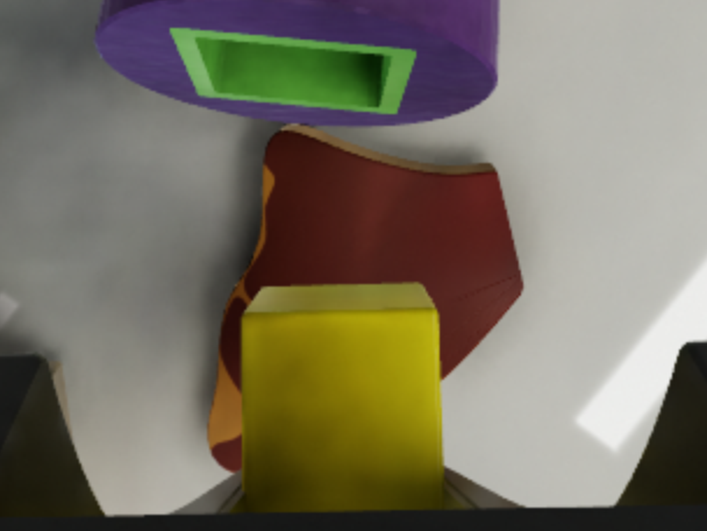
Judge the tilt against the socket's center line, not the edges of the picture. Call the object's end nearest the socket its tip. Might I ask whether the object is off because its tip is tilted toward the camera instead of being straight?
Yes

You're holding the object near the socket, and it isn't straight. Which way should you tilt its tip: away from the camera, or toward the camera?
away

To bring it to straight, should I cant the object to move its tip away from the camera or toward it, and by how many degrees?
Tip away from the camera, 12°

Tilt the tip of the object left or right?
Right

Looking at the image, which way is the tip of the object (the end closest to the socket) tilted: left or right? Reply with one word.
left

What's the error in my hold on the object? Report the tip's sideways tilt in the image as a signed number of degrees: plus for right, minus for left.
-7°

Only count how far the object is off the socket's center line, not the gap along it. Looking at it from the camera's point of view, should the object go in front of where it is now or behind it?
front

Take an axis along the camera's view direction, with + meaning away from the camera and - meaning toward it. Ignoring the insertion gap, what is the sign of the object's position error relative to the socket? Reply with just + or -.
+

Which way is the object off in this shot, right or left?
It's off to the right.
